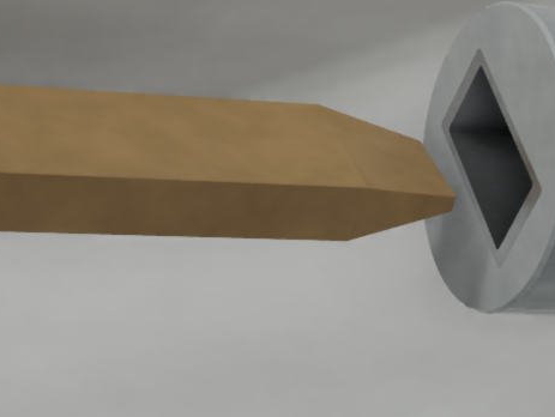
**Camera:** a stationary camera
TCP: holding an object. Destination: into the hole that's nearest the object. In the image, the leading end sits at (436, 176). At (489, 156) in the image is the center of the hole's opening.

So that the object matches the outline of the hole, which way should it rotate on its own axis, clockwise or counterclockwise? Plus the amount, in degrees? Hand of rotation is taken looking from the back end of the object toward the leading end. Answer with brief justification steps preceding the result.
Across its leading end, its midline runs from (433, 186) to (440, 165)
Matched to the hole, that would run from (432, 184) to (440, 167)
So it's rolled about 11° counterclockwise
=> 11° clockwise
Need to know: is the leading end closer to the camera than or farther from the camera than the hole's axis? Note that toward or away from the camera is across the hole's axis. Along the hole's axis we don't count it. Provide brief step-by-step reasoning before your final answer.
Leading end at (436, 176), hole at (489, 156)
Gap along the axis ≈ 5.6 mm
Pushed straight in, it lands at (477, 178)
Its miss has a component of 9.9 px farther from the camera
Scale that way ≈ 3.76 px/mm
Offset = 9.9 / 3.76 = 2.6 mm
=> farther
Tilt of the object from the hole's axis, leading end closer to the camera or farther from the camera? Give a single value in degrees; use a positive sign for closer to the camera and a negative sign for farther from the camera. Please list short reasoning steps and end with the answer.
If it were straight, the object would be seen about 64° from end-on
It's seen about 63° from end-on
Its back end leans 64 - 63 = 1° closer to the camera, so its leading end points farther from the camera
=> -1
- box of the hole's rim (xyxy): [448, 63, 533, 251]
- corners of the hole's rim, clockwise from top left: (480, 63), (533, 184), (497, 251), (448, 129)
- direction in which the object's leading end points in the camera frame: [0.87, 0.08, 0.49]
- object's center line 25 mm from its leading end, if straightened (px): (245, 162)
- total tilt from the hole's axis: 1°
